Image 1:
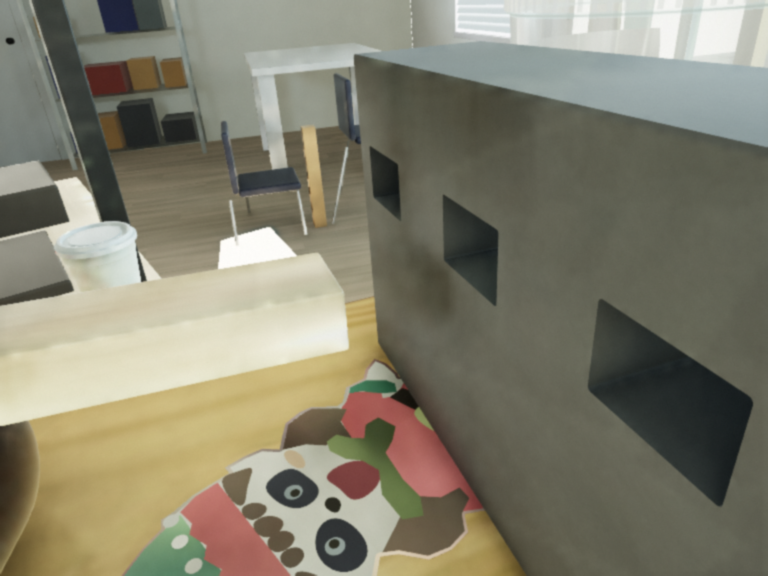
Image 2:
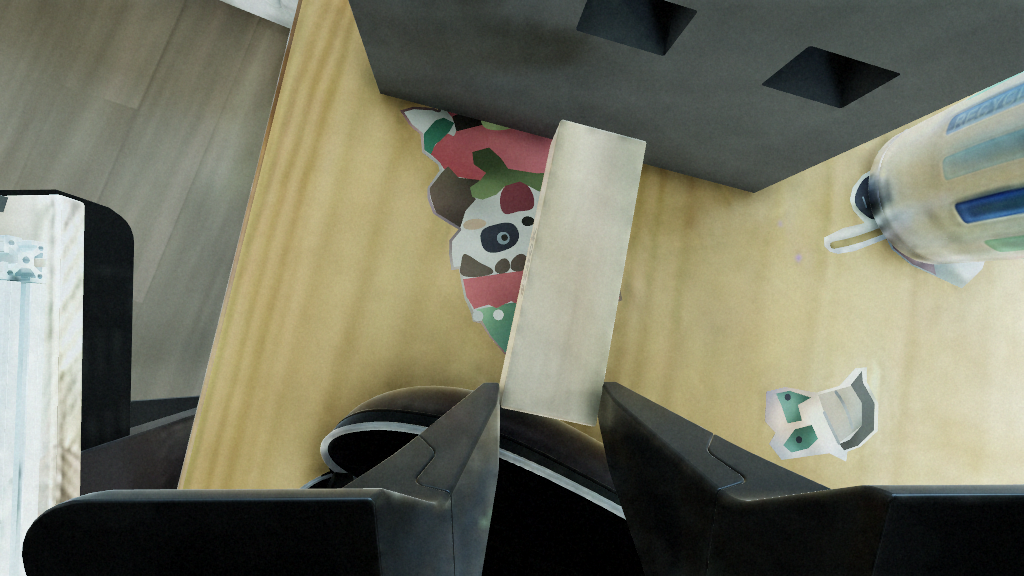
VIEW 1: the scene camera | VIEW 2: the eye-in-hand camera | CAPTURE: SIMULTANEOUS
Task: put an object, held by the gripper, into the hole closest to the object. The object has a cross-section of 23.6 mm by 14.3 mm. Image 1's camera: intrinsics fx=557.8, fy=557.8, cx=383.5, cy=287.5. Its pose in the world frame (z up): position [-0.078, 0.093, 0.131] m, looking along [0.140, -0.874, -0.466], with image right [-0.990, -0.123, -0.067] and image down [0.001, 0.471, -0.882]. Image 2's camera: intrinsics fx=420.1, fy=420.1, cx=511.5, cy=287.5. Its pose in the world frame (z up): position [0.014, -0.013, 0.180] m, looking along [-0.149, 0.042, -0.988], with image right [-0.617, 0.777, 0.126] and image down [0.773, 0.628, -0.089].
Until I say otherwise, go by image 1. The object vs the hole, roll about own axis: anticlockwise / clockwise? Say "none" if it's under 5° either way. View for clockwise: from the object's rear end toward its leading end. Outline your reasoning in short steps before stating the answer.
Across its leading end, its midline runs from (330, 269) to (336, 325)
Matched to the hole, that would run from (330, 269) to (335, 325)
So it's rolled about 1° anticlockwise
=> none

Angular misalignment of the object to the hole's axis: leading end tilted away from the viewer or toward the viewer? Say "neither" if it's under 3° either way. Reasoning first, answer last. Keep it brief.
If it were straight, the object would be seen about 80° from end-on
It's seen about 80° from end-on
Its rear end leans 80 - 80 = 0°
=> neither

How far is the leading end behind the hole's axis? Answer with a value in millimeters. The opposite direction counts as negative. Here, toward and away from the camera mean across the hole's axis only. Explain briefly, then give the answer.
Image 1: leading end at (333, 298), hole at (467, 247)
Image 2: leading end at (596, 142), hole at (632, 21)
Let g be the gap along the axis, d the offset away from image 1's camera, and s the offset downward in image 1
s ≈ 4.9 mm
In image 1 it looks 31.8 mm out along the axis: 0.91 g + 0.41 d - 0.01 s = 31.8
In image 2 it looks -3.5 mm across the axis (right is positive): -0.98 d + 0.22 s = -3.5
Solving: g = 32.9 mm, d = 4.7 mm
=> 4.7

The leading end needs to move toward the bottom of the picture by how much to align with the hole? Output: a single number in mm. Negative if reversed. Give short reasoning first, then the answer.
Leading end at (333, 298), hole at (467, 247)
Gap along the axis ≈ 32.9 mm
Pushed straight in, it lands at (464, 269)
Its miss has a component of 20.5 px toward the bottom of the picture
Scale that way ≈ 4.19 px/mm
Offset = 20.5 / 4.19 = 4.9 mm
=> -4.9

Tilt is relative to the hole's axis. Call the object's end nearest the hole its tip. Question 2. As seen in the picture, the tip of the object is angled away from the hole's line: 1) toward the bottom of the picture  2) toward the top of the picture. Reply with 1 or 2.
1
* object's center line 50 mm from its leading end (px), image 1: (94, 344)
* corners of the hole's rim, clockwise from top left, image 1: (442, 193), (498, 230), (496, 307), (443, 260)
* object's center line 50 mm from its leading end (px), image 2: (562, 317)
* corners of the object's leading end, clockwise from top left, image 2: (561, 118), (647, 140), (627, 163), (550, 143)
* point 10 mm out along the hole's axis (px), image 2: (626, 54)
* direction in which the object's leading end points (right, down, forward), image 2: [0.21, -0.97, 0.14]
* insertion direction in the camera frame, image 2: [0.21, -0.97, 0.11]
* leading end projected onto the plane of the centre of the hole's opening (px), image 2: (617, 35)

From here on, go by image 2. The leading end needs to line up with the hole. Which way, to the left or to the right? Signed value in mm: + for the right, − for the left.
3.4

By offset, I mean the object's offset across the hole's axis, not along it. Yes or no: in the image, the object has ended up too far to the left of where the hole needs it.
Yes

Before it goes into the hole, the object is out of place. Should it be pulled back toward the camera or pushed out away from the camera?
Pulled back
